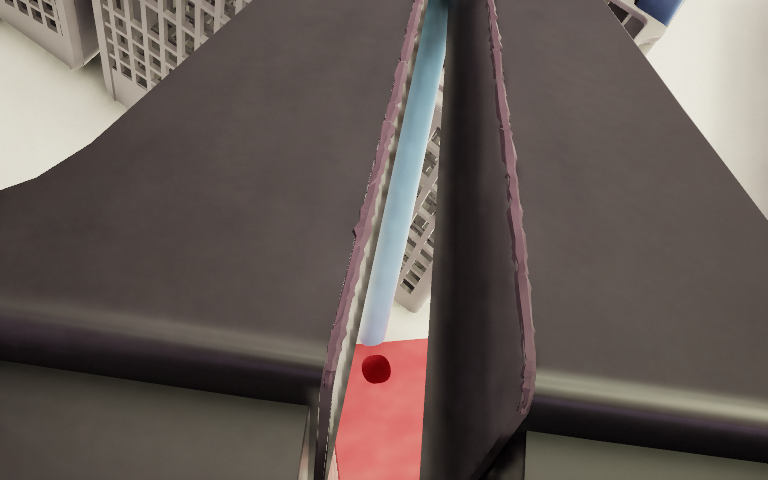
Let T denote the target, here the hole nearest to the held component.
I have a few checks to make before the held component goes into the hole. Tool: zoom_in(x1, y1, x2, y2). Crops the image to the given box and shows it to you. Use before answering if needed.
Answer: zoom_in(300, 270, 440, 410)
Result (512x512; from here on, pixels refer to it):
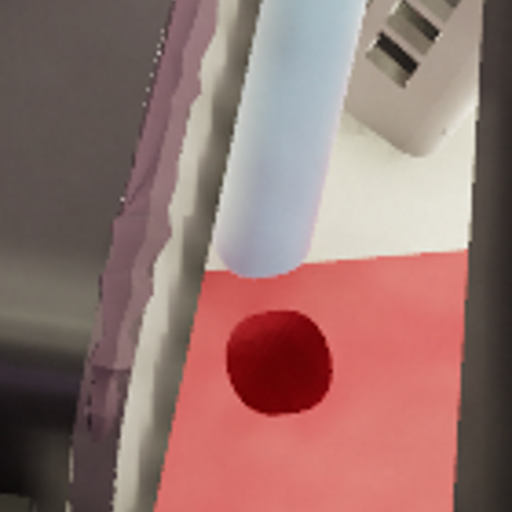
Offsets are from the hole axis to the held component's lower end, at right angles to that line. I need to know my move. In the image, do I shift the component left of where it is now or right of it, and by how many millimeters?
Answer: Right of it, 3 mm
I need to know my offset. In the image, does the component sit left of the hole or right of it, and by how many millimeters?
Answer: Left of it, 3 mm
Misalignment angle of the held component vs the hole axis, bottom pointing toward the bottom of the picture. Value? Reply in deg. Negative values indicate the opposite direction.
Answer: -0.5
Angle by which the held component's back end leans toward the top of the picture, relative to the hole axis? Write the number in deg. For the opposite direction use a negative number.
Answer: -0.5
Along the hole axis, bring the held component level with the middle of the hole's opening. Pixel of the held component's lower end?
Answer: (237, 274)
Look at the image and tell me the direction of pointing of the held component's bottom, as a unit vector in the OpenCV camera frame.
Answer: [-0.07, 0.42, 0.91]
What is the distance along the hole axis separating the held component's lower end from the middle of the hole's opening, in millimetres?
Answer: 10
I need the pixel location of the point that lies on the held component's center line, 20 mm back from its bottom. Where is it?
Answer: (278, 148)
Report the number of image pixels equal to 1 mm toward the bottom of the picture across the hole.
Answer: 12.4
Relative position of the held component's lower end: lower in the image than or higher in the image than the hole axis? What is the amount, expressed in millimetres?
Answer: 7 mm higher
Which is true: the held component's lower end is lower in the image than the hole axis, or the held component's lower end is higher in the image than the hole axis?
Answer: higher
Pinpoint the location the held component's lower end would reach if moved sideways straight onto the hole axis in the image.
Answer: (304, 327)
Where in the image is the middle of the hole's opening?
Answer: (279, 362)
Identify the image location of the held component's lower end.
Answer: (261, 236)
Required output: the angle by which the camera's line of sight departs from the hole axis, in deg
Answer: 19.6
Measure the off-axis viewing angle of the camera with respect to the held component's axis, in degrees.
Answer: 18.4
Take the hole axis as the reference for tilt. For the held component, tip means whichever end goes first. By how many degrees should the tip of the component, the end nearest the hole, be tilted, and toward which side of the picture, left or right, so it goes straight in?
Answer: 7.5° to the left
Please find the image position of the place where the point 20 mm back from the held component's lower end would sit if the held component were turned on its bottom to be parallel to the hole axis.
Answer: (314, 147)
